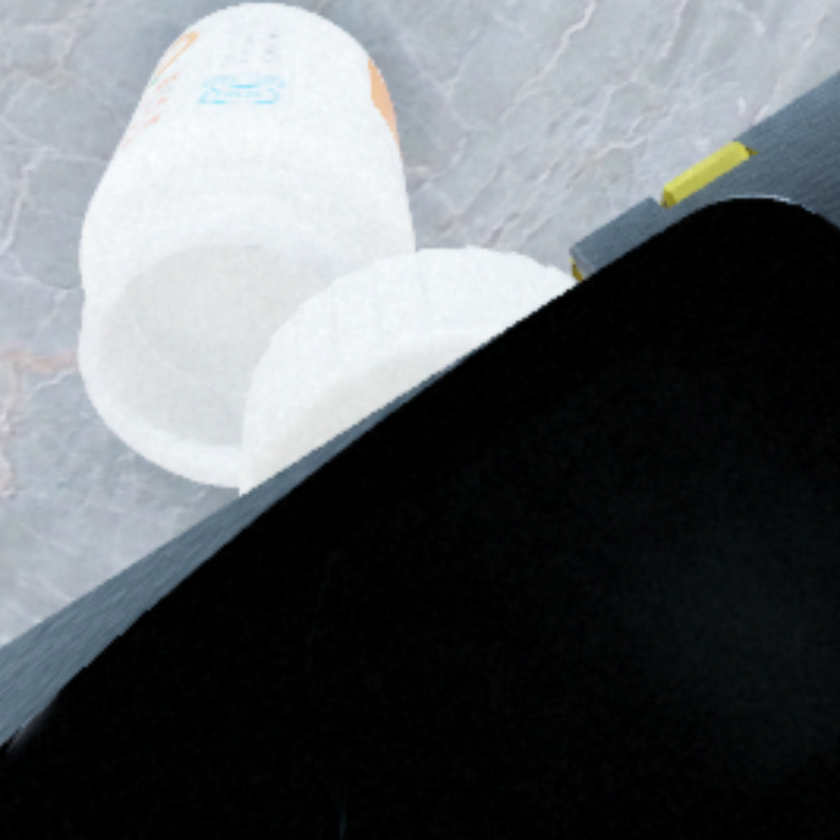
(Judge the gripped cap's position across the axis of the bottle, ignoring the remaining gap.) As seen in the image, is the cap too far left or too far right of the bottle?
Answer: Too far right
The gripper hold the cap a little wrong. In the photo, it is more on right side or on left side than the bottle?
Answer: Right side
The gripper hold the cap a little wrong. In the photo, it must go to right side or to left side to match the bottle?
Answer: Left side
